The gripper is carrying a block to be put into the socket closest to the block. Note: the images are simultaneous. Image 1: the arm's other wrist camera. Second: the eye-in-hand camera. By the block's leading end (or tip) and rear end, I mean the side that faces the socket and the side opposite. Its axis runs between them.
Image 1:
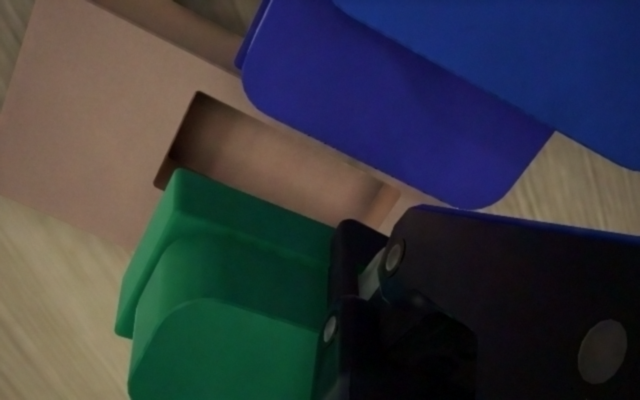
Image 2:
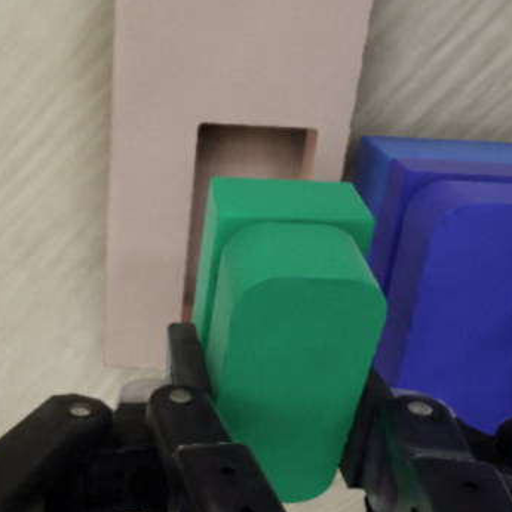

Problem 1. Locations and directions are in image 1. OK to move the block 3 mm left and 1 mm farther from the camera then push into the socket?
No. Tilt the block's rear end 11 degrees left, pivoting on its leading end. Then make that move, and guide it straight in.
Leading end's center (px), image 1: (277, 271)
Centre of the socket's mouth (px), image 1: (277, 188)
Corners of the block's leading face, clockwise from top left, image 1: (176, 165), (423, 261), (357, 355), (120, 281)
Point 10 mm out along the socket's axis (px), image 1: (274, 206)
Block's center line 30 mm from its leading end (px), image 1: (295, 362)
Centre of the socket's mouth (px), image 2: (244, 235)
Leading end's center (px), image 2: (259, 297)
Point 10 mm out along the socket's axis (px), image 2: (246, 246)
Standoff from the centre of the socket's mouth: 40 mm
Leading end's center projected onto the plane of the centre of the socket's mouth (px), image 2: (248, 245)
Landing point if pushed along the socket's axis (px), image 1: (288, 188)
